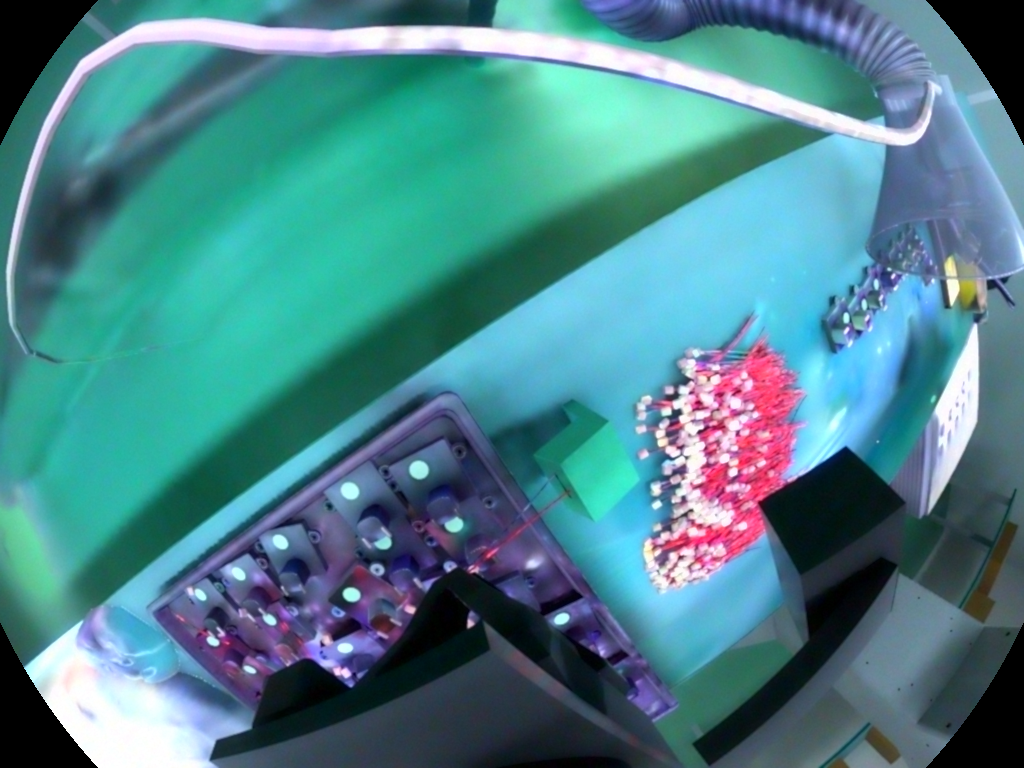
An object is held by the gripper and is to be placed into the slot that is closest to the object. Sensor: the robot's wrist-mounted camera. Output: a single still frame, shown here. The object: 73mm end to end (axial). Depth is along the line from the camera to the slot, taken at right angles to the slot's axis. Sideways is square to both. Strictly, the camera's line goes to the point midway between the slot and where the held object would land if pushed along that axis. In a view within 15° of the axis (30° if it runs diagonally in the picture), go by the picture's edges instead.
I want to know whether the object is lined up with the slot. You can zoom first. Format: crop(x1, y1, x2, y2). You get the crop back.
crop(460, 440, 590, 570)
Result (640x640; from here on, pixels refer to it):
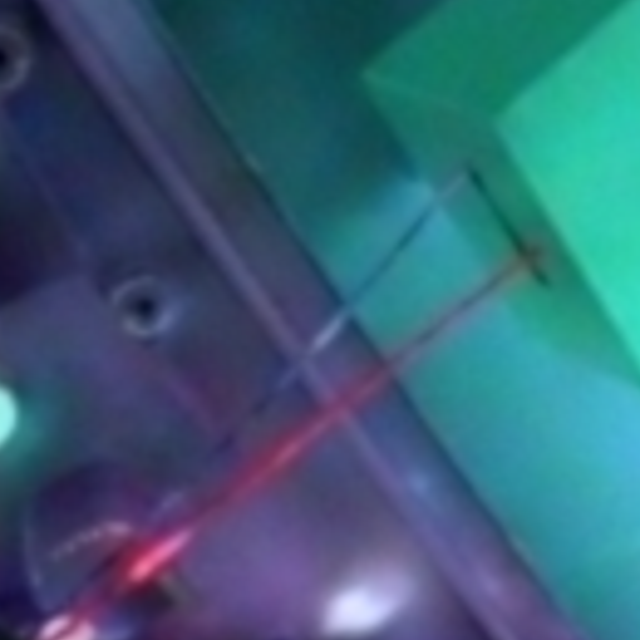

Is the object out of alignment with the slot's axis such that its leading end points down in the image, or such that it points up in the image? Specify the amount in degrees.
up, 3°

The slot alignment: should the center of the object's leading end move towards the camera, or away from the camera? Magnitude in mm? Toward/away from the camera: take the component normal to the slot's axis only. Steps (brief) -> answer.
Leading end at (509, 203), slot at (508, 229)
Gap along the axis ≈ 0.7 mm
Pushed straight in, it lands at (515, 197)
Its miss has a component of 25.7 px towards the camera
Scale that way ≈ 3.1 px/mm
Offset = 25.7 / 3.1 = 8.3 mm
Final answer: away, 8.3 mm

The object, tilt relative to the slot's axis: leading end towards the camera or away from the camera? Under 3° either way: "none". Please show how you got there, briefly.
If it were straight, the object would be seen about 74° from end-on
It's seen about 73° from end-on
Its back end leans 74 - 73 = 1° towards the camera, so its leading end points away from the camera
Final answer: none

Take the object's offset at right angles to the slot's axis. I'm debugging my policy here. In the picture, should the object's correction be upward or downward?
Downward

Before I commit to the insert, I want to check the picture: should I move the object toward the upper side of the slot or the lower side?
Move it toward the lower side in the picture.
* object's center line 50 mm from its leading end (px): (84, 595)
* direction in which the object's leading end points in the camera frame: [0.73, -0.59, 0.35]
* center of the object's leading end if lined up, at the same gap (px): (502, 234)
